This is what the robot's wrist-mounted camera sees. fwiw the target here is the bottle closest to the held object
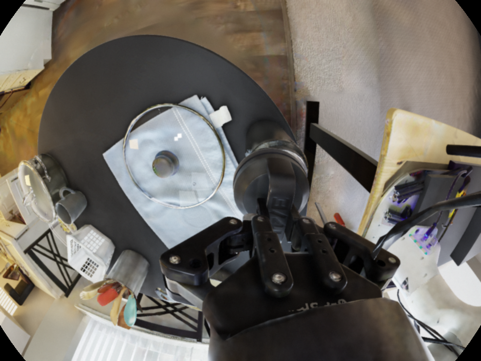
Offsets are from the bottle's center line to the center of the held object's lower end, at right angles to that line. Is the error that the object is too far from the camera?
No

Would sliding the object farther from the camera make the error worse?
No

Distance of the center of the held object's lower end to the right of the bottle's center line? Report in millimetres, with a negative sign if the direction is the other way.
-11
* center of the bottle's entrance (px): [278, 177]
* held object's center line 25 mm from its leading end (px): [270, 185]
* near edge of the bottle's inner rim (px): [271, 151]
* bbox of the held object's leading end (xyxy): [239, 147, 296, 198]
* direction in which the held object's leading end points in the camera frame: [0.05, -0.45, 0.89]

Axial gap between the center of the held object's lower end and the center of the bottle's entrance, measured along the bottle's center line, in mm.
Can't tell exactly at this size: about 0 to 13 mm. A closer look would settle it.
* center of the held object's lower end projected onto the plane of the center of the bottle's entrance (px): [267, 172]
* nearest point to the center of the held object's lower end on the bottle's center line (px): [279, 180]
